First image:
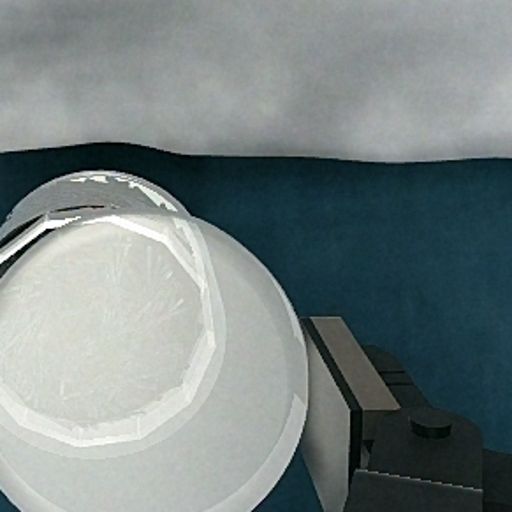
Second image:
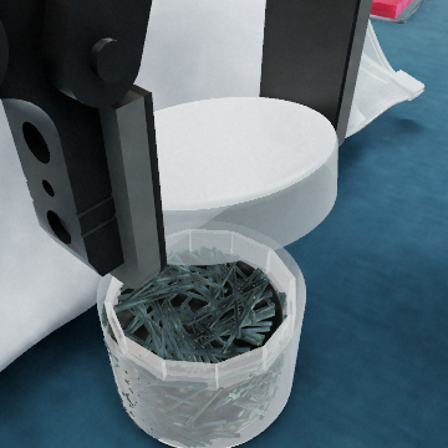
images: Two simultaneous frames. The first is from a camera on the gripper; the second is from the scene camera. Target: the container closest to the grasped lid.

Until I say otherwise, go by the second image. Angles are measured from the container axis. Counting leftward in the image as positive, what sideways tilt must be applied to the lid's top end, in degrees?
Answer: -6.6°
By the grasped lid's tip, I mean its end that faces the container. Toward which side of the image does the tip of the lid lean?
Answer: Right
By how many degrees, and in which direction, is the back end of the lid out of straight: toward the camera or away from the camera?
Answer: 7.1°, away from the camera
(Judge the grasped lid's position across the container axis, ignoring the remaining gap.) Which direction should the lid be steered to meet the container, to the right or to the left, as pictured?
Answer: It should be steered to the left.
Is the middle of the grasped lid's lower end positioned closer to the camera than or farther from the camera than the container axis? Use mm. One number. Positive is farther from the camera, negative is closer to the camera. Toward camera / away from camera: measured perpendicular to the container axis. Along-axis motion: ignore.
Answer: 8.1
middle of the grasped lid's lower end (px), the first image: x=137, y=366
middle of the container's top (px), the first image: x=93, y=333
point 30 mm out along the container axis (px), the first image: x=84, y=400
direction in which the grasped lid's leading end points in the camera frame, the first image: [-0.03, -0.01, 1.00]
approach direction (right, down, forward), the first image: [-0.03, -0.18, 0.98]
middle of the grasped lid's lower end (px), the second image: x=215, y=193
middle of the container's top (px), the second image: x=201, y=290
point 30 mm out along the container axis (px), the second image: x=197, y=191
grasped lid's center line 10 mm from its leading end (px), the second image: x=209, y=152
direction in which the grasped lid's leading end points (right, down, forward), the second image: [0.13, 0.77, 0.62]
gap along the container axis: 23.4 mm
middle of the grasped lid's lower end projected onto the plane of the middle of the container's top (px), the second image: x=216, y=267
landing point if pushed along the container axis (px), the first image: x=137, y=318
